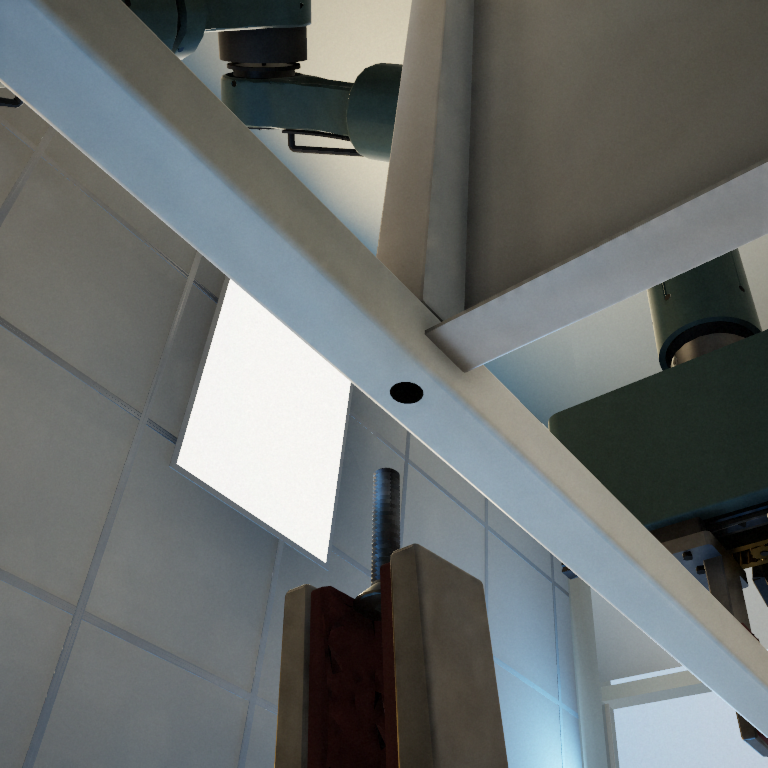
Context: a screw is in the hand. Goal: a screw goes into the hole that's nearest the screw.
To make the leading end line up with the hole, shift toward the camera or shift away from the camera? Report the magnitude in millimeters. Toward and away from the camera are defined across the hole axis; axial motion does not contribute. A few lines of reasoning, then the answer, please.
Leading end at (386, 473), hole at (406, 392)
Gap along the axis ≈ 17.4 mm
Pushed straight in, it lands at (393, 398)
Its miss has a component of 7.0 px away from the camera
Scale that way ≈ 3.43 px/mm
Offset = 7.0 / 3.43 = 2.0 mm
Answer: Toward, 2.0 mm
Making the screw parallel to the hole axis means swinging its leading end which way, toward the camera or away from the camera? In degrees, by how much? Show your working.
Leading end at (386, 473)
10 mm back along its center line: (386, 521)
If it were straight, that would be at (381, 521)
The difference has a component of 0.5 px away from the camera
At about 3.19 px/mm, that's 0.5 / 3.19 = 0.2 mm
Its back end leans asin(0.2 / 10) = 1° that way, so its leading end points toward the camera
Answer: Away, 1 degree
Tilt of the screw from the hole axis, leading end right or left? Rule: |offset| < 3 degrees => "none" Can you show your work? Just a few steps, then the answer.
Leading end at (386, 473)
10 mm back along its center line: (386, 521)
If it were straight, that would be at (381, 521)
The difference has a component of 4.6 px right
At about 5.89 px/mm, that's 4.6 / 5.89 = 0.8 mm
Its back end leans asin(0.8 / 10) = 5° that way, so its leading end points left
Answer: Left
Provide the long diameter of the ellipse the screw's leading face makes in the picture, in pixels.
27 px
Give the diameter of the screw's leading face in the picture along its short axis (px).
15 px
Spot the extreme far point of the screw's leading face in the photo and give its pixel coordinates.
(385, 480)
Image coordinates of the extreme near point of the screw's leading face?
(387, 465)
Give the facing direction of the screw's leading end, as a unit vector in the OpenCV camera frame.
[0.01, -0.76, 0.65]
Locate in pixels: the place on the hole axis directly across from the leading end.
(400, 467)
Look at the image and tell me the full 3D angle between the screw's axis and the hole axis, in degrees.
5 degrees
